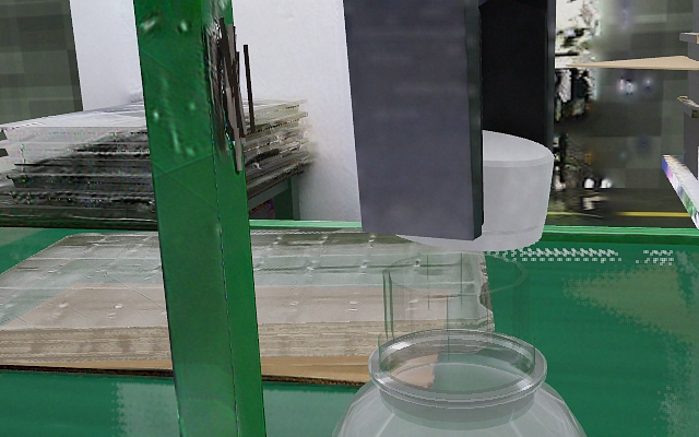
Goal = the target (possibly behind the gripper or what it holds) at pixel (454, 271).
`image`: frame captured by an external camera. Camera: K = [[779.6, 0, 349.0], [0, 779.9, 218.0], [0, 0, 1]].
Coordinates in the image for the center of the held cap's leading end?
[455, 222]
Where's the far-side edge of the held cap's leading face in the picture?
[455, 200]
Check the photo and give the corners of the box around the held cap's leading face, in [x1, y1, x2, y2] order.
[370, 198, 542, 251]
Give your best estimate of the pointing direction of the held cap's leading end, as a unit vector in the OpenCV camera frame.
[-0.08, 0.95, 0.29]
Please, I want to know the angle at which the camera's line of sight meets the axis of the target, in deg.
72 degrees
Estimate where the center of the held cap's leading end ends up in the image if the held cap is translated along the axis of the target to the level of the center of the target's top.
[455, 271]
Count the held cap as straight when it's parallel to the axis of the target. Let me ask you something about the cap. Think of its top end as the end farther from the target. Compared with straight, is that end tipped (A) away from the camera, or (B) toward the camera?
B
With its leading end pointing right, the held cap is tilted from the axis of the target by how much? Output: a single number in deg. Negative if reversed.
-8
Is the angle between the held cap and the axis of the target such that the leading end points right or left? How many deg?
Left, 8 degrees
